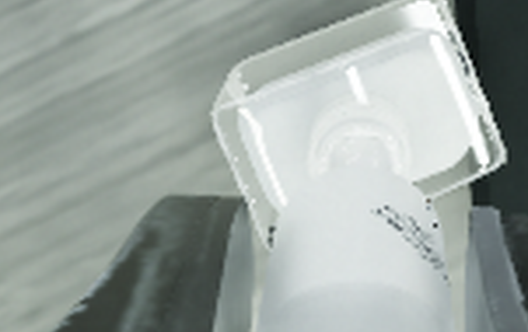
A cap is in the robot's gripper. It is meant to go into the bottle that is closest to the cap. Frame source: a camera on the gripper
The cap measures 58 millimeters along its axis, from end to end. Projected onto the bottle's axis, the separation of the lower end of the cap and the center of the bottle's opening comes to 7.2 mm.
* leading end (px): (360, 165)
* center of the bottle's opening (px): (360, 166)
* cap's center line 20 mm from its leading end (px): (358, 222)
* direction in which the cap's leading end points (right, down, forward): [-0.03, -0.15, 0.99]
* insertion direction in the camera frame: [-0.05, -0.13, 0.99]
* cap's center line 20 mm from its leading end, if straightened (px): (361, 217)
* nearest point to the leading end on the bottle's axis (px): (360, 183)
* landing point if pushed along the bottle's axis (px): (359, 149)
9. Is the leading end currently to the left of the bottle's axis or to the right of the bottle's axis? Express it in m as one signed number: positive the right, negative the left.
0.0000
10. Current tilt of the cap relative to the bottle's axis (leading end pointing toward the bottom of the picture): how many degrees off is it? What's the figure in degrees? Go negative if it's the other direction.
-1
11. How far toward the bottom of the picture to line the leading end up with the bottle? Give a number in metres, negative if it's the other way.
0.0020
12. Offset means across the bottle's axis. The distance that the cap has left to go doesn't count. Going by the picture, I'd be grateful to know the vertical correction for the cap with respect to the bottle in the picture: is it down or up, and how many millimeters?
Down, 2.0 mm
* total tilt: 2 degrees
